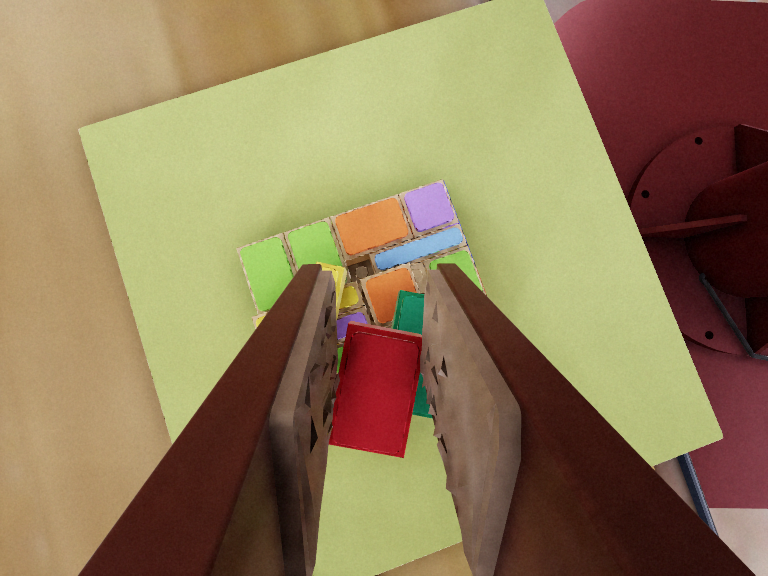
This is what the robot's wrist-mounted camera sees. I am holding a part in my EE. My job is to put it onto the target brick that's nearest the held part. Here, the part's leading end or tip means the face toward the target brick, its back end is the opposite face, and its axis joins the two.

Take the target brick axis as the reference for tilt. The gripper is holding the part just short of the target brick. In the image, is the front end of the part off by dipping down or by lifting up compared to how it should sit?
up
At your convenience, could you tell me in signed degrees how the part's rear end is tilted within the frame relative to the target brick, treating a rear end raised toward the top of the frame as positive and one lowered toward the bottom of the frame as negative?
-3°
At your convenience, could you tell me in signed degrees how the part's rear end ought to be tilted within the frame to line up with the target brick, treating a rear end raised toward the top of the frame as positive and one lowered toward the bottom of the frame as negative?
+3°
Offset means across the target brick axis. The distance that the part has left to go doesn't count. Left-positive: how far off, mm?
12 mm
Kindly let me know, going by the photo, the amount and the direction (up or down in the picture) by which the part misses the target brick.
Down, 4 mm
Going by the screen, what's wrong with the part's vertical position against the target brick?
It's low
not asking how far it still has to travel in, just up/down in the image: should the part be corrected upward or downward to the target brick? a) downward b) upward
b
